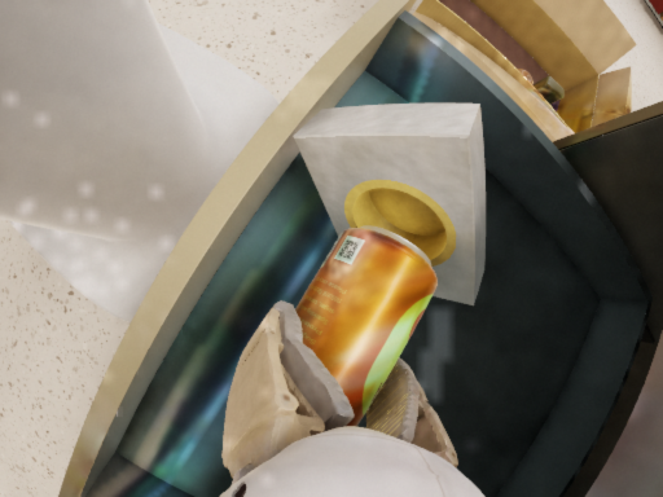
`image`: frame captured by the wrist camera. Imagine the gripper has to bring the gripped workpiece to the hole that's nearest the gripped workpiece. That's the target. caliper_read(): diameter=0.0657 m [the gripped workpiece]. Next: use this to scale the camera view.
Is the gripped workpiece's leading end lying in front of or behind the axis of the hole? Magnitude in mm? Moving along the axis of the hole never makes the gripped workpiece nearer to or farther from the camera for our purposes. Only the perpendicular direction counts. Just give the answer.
In front, 7 mm

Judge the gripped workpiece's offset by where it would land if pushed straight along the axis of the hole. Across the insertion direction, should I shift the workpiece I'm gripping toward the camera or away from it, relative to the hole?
I should shift it away from the camera.

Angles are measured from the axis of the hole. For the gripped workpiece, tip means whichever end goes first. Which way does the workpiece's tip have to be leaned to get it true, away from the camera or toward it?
Away

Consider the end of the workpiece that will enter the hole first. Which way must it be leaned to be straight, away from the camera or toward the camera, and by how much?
Away from the camera, 18°

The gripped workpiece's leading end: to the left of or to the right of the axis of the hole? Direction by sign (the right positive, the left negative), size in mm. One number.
4

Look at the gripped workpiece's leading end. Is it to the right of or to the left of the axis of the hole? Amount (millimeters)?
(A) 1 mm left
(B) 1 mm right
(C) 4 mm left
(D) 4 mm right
D

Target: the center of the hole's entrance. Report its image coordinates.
x=398, y=228

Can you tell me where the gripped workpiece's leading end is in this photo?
x=395, y=247

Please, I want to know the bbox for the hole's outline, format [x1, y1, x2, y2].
[352, 188, 446, 261]

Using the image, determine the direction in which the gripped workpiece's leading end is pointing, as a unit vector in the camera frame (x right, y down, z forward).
[0.51, -0.84, 0.19]

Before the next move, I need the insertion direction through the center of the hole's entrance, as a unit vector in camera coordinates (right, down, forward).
[0.48, -0.73, 0.49]

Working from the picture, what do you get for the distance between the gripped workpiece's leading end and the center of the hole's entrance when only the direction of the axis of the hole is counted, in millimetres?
20 mm

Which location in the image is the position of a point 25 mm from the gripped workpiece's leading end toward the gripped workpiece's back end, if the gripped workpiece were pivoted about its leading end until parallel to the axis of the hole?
x=378, y=280

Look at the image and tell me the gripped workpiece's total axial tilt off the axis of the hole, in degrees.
18 degrees
